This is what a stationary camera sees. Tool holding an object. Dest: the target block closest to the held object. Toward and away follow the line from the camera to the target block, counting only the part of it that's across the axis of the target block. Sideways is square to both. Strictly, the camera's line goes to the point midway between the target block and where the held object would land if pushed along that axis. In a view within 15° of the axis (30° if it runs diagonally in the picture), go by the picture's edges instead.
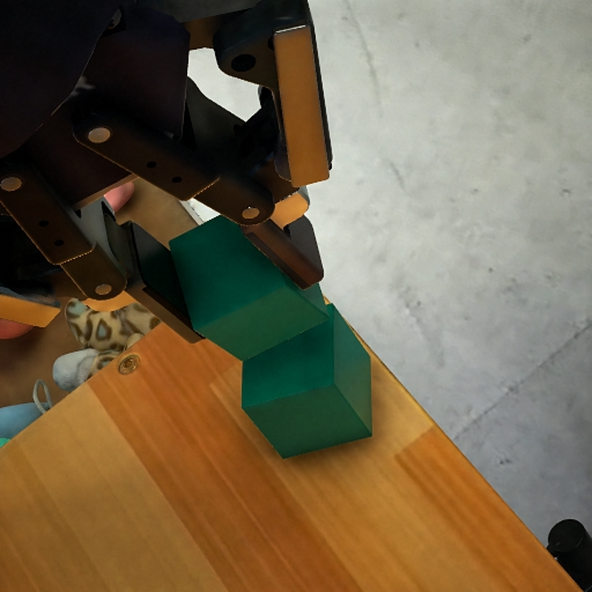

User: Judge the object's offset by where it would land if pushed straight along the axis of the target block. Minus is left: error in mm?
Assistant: 6.5 mm
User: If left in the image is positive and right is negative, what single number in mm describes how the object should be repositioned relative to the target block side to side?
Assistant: +6.5 mm
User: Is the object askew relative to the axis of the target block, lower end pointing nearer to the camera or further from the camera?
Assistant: Further
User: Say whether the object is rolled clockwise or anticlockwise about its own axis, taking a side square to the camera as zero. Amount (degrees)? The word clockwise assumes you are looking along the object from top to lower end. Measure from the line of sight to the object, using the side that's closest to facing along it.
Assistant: Clockwise, 32°
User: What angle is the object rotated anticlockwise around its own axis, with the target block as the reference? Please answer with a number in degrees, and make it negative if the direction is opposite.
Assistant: 10
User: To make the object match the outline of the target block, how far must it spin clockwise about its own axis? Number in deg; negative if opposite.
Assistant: 10
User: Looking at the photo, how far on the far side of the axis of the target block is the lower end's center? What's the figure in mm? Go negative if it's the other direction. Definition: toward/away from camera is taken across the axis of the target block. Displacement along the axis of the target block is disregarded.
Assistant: 2.2
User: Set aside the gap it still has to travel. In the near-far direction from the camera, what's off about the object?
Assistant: It's too far from the camera.
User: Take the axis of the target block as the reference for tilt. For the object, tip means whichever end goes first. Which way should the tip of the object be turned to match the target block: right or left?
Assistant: Left
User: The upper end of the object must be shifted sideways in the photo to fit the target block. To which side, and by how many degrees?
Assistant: Right, 9°
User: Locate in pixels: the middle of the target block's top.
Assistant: (286, 354)
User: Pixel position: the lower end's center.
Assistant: (272, 297)
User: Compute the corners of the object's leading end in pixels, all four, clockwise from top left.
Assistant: (215, 275), (302, 231), (331, 319), (241, 362)
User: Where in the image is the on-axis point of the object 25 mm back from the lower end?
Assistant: (232, 267)
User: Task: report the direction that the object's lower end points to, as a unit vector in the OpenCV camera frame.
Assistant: [0.43, 0.32, 0.84]
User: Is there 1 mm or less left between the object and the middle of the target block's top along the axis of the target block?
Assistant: No
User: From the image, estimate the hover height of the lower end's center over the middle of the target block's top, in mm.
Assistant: 20.0 mm
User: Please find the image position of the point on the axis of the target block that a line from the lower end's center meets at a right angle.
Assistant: (257, 315)
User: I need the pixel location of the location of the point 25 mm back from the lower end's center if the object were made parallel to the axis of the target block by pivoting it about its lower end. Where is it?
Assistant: (233, 244)
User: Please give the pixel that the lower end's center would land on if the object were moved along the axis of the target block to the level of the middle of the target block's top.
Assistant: (301, 336)
